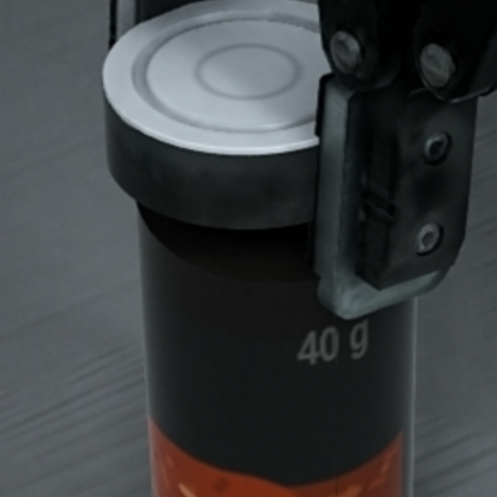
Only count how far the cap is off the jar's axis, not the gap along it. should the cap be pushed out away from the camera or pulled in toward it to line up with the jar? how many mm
pulled in toward the camera, 2.5 mm
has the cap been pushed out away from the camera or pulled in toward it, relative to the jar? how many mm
pushed out away from the camera, 2.5 mm
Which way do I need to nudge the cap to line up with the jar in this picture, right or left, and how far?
Right, 3.7 mm
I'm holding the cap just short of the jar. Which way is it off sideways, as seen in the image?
Left.
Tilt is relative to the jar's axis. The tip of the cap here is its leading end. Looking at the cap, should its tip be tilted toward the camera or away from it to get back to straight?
away
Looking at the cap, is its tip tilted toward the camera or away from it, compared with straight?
toward
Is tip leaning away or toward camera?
toward
